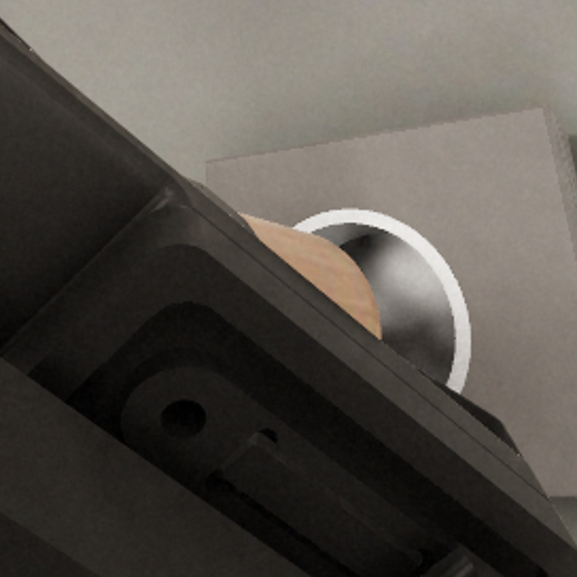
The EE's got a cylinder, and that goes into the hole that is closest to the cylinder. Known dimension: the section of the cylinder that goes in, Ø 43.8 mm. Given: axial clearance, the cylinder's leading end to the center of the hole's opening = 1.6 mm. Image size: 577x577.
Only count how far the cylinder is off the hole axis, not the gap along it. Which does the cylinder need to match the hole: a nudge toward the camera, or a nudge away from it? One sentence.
It needs a nudge toward the camera.
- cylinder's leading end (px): (290, 326)
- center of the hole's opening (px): (351, 327)
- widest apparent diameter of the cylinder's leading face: 200 px
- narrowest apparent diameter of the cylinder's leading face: 172 px
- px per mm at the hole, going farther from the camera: 4.2
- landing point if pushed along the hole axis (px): (292, 326)
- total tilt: 1 degree
